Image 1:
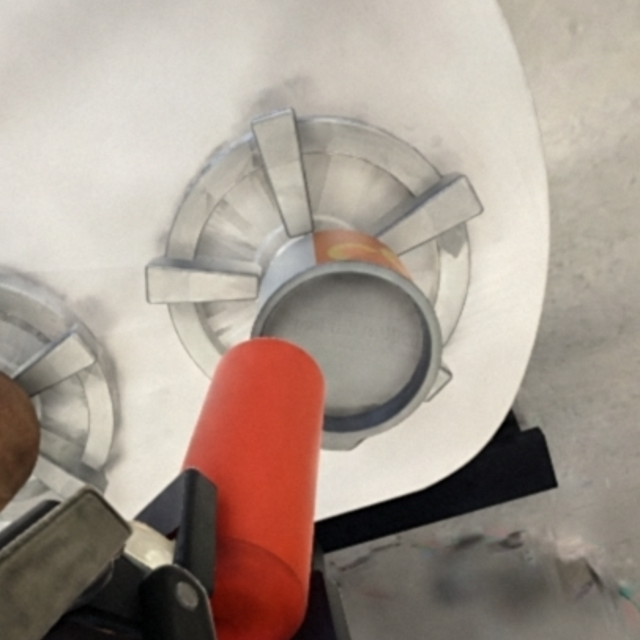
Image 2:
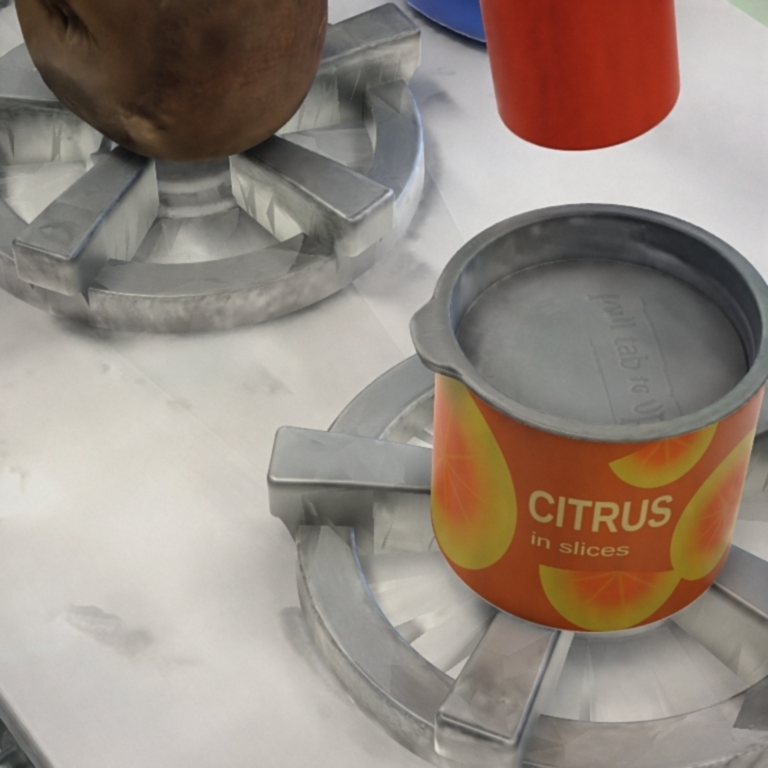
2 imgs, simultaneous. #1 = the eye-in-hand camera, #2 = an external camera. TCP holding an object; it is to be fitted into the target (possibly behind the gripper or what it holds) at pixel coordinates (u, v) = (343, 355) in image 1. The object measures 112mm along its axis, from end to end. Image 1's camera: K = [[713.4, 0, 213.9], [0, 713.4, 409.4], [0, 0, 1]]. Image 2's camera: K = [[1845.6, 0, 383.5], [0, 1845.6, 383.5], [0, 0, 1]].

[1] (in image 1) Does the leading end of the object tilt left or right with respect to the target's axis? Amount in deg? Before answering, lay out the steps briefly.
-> Leading end at (268, 384)
50 mm back along its center line: (246, 492)
If it were straight, that would be at (266, 468)
The difference has a component of 24.4 px left
At about 4.06 px/mm, that's 24.4 / 4.06 = 6.0 mm
Its back end leans asin(6.0 / 50) = 7° that way, so its leading end points right
Final answer: Right, 7°
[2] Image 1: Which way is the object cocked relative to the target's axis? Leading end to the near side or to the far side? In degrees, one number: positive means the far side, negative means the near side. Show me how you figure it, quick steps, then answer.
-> Leading end at (268, 384)
50 mm back along its center line: (246, 492)
If it were straight, that would be at (266, 468)
The difference has a component of 23.5 px to the far side
At about 3.5 px/mm, that's 23.5 / 3.5 = 6.7 mm
Its back end leans asin(6.7 / 50) = 8° that way, so its leading end points to the near side
Final answer: -8
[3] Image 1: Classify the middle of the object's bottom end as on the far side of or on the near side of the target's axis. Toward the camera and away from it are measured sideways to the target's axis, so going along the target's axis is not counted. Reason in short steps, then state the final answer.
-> Image 1: leading end at (268, 384), target at (343, 355)
Image 2: leading end at (588, 101), target at (605, 314)
Let g be the gap along the axis, d the offset away from image 1's camera, and s the offset to the right in image 1
s ≈ -24.8 mm
In image 1 it looks 3.4 mm out along the axis: 0.38 g + 0.92 d + 0.12 s = 3.4
In image 2 it looks 39.3 mm out along the axis: 0.73 g - 0.35 d - 0.59 s = 39.3
Solving: g = 31.0 mm, d = -5.9 mm
Final answer: Near side
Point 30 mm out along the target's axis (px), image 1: (351, 392)
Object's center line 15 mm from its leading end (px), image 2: (580, 32)
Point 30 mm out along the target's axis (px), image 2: (619, 192)
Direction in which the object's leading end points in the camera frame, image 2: [0.17, 0.73, 0.66]
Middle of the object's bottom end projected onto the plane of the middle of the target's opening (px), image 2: (576, 226)
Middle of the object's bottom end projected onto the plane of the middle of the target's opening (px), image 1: (269, 347)
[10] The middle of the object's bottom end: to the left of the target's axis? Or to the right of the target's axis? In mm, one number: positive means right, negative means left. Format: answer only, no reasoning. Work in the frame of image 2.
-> -7.3
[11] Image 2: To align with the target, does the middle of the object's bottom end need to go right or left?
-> Right
